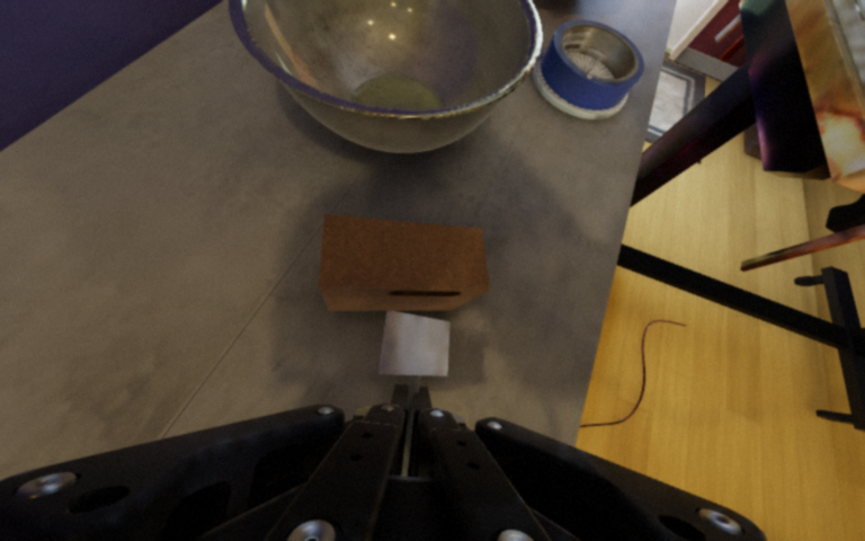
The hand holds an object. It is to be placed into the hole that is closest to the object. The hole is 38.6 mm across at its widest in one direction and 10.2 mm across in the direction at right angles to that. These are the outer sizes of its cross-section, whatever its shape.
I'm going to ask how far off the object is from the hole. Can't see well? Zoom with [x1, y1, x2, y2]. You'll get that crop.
[290, 250, 560, 520]
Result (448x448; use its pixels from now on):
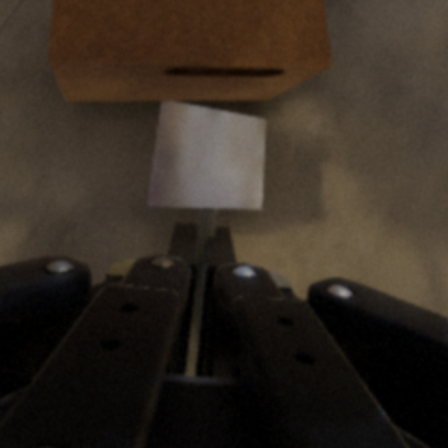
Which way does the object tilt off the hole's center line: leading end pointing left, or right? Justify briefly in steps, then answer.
Leading end at [217, 111]
50 mm back along its center line: [200, 303]
If it were straight, that would be at [225, 304]
The difference has a component of 25.0 px left
At about 3.83 px/mm, that's 25.0 / 3.83 = 6.5 mm
Its back end leans asin(6.5 / 50) = 7° that way, so its leading end points right
Answer: right
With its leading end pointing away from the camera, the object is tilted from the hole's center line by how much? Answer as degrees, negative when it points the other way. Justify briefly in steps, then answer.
Leading end at [217, 111]
50 mm back along its center line: [200, 303]
If it were straight, that would be at [225, 304]
The difference has a component of 0.4 px away from the camera
At about 1.04 px/mm, that's 0.4 / 1.04 = 0.4 mm
Its back end leans asin(0.4 / 50) = 0° that way
Answer: 0
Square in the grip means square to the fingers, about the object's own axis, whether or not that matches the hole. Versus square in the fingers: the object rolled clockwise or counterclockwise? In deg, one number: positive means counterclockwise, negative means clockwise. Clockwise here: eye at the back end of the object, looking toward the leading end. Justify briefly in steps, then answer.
Across its leading end, its midline runs from [163, 101] to [262, 120]
Square in the fingers, that would run from [154, 106] to [278, 117]
So it's rolled about 34° clockwise
Answer: -34
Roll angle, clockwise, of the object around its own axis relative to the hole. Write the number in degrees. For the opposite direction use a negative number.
24
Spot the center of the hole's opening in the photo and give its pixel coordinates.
[225, 72]
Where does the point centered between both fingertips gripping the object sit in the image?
[198, 262]
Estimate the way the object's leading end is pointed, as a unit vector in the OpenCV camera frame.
[0.07, -0.95, 0.31]
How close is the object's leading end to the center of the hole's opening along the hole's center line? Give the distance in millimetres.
12.0 mm
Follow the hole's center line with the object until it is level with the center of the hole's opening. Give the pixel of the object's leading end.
[215, 72]
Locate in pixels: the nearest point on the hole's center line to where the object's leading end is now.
[227, 111]
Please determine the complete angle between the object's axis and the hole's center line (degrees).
8
